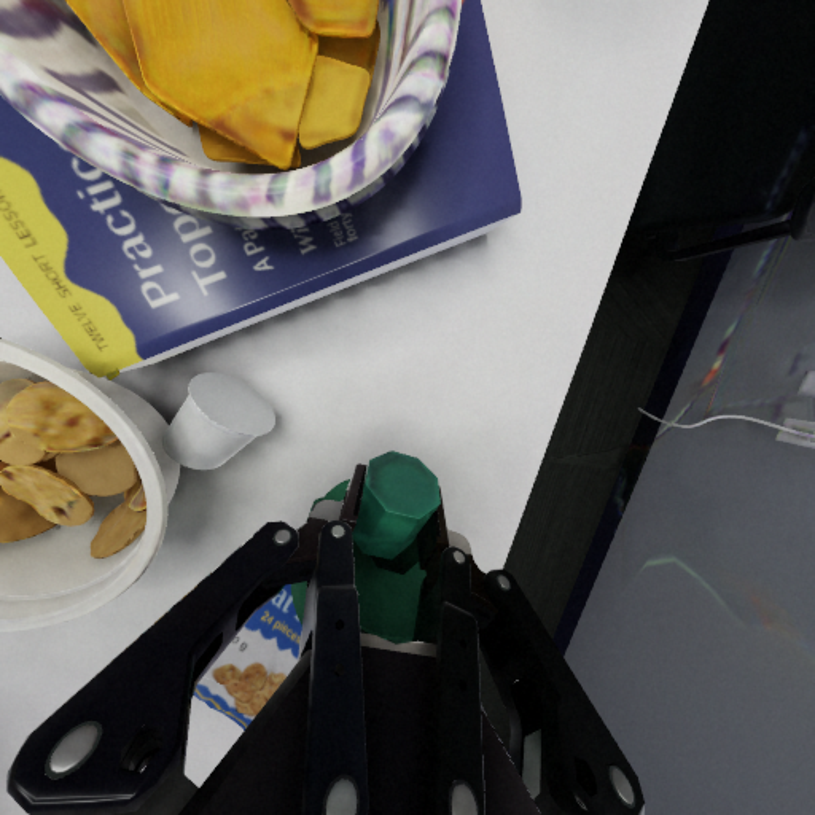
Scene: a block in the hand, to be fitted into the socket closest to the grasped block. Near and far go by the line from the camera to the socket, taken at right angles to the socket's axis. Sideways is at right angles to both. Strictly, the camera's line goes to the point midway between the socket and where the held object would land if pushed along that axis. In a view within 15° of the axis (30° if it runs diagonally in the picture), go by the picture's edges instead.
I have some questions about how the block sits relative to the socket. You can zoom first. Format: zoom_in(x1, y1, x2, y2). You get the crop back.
zoom_in(290, 440, 460, 610)
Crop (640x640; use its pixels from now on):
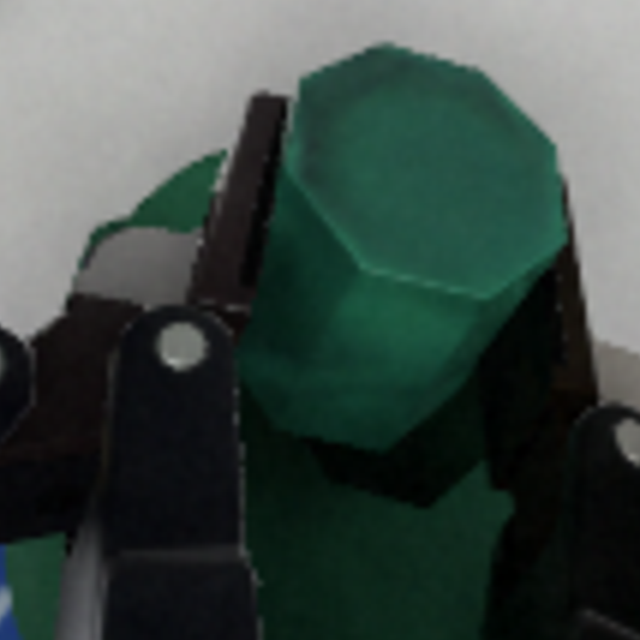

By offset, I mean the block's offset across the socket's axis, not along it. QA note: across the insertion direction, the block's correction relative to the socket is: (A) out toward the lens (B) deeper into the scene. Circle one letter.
B

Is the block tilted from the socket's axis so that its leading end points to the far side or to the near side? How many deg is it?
Far side, 8.3°

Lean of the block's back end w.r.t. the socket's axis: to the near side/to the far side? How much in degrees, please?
Near side, 8.3°

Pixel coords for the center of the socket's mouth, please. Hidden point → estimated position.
x=383, y=371

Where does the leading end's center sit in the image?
x=342, y=316

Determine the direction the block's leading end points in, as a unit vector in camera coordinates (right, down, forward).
[-0.34, 0.78, 0.53]

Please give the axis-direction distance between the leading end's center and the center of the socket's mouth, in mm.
10.4 mm

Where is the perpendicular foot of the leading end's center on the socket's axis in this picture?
x=412, y=333

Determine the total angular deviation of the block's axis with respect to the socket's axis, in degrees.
9.5°
